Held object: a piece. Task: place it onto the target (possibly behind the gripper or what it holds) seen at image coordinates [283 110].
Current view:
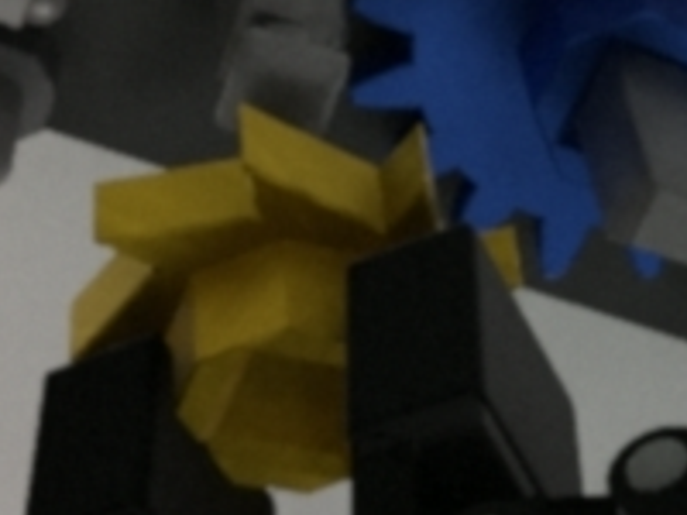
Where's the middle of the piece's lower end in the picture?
(289, 263)

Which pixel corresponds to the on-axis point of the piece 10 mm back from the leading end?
(295, 371)

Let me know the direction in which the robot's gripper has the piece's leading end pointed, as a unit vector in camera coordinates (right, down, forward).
[-0.03, -0.71, 0.70]

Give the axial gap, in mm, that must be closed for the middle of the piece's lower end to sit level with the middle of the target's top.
14 mm

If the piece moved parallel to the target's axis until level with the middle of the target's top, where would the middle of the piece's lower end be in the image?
(284, 165)

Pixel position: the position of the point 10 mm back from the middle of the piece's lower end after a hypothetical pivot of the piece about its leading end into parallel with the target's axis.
(292, 339)

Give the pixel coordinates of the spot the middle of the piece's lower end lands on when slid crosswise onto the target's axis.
(287, 204)

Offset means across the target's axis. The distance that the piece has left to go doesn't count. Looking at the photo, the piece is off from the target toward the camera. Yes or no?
No

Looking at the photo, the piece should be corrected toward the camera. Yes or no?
Yes

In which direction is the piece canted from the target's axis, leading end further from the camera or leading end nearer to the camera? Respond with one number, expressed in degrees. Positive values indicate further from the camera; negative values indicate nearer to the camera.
-16

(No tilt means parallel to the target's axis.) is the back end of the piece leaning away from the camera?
yes

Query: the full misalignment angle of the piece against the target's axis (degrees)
16 degrees
